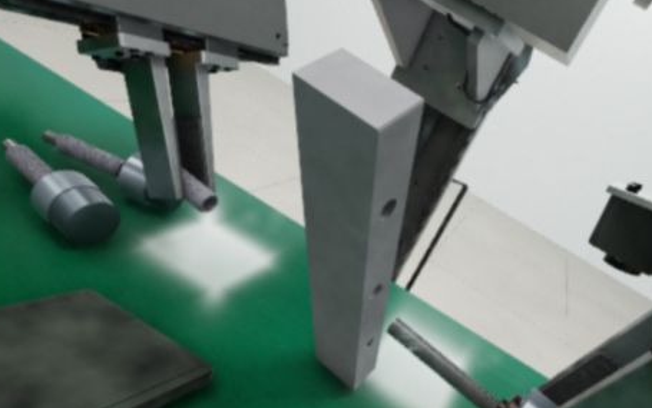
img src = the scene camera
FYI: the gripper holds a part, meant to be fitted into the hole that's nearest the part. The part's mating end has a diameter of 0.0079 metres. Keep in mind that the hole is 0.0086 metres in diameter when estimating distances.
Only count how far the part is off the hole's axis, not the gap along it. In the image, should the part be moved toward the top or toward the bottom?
Top
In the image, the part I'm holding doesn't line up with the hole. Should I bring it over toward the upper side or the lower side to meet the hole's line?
upper
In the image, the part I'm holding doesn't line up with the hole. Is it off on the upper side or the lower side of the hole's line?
lower
